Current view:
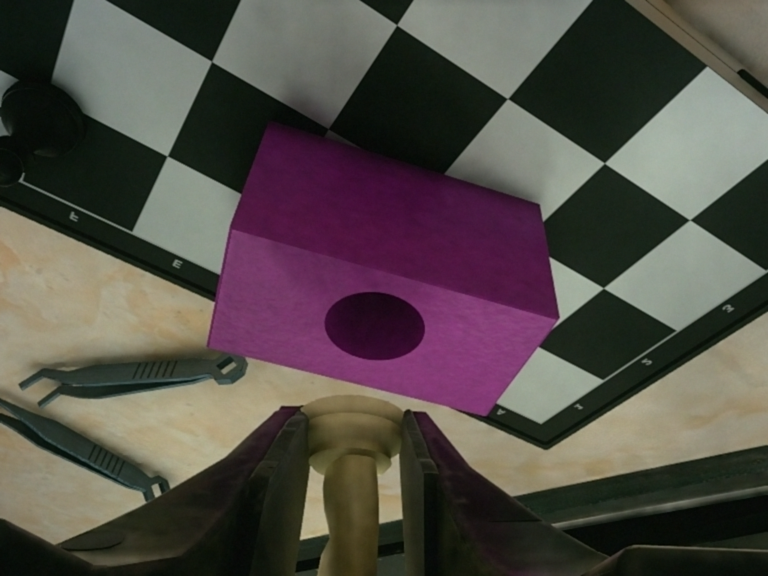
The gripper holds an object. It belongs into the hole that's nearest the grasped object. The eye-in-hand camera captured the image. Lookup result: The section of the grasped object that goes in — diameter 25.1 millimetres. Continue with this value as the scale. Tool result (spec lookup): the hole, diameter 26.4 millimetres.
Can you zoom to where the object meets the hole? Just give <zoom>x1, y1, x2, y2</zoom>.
<zoom>110, 126, 560, 576</zoom>
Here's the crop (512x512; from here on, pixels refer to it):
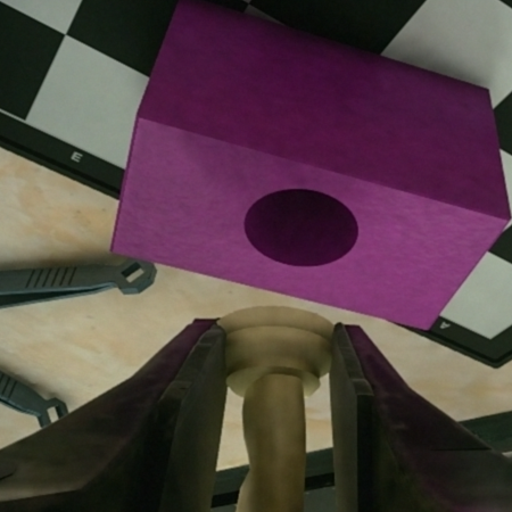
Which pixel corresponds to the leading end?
(275, 331)
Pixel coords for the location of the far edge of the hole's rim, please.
(296, 266)
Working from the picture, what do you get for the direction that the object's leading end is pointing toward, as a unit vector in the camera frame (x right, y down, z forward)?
[0.01, -0.82, 0.57]
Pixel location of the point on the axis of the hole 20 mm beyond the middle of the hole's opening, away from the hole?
(293, 299)
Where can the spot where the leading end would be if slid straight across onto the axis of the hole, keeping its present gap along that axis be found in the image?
(289, 339)
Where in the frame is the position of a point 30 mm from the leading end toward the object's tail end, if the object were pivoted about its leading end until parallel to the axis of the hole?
(257, 478)
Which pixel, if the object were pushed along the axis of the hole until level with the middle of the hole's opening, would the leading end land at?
(288, 222)
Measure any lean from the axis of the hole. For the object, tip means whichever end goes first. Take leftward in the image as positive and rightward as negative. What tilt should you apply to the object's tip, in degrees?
-4.1°
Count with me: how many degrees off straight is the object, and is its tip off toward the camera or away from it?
10.7 degrees, toward the camera.
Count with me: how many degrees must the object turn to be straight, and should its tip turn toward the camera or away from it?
10.7 degrees, away from the camera.
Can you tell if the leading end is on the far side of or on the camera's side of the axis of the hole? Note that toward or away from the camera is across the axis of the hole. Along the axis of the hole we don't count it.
camera's side
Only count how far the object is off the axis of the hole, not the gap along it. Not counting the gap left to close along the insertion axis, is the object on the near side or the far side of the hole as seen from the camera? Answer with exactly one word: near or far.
near
